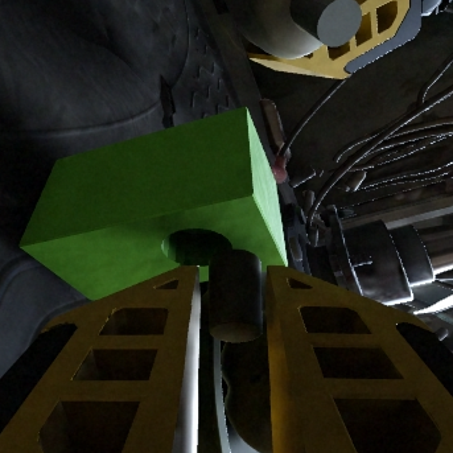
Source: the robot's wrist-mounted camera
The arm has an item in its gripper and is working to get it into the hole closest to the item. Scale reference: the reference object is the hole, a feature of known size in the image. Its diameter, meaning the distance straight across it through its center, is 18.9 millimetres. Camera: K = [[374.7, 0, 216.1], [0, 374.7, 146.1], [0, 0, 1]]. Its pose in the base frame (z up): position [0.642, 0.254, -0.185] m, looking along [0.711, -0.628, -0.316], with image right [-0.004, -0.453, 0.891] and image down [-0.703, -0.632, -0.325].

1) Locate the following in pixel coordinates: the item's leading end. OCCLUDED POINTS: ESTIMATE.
[234, 262]

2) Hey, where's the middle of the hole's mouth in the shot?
[196, 248]

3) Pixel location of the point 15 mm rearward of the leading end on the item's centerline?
[235, 319]

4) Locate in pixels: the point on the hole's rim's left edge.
[161, 248]

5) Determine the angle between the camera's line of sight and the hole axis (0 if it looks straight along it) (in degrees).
58.8°

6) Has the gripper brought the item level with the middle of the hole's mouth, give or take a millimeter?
no

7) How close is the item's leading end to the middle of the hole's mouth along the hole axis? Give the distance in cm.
0.3 cm

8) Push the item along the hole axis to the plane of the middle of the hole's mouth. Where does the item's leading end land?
[234, 252]

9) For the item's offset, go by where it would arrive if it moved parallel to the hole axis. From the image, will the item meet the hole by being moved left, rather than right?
Yes

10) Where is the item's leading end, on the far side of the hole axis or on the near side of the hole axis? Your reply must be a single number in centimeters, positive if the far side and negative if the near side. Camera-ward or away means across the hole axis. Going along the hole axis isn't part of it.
0.2

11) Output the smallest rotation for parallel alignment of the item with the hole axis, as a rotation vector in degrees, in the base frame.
[0, 0, 1]

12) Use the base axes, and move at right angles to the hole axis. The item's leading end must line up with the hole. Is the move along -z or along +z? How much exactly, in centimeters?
-z, 0.8 cm

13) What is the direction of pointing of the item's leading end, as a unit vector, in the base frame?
[1.00, -0.05, 0.01]
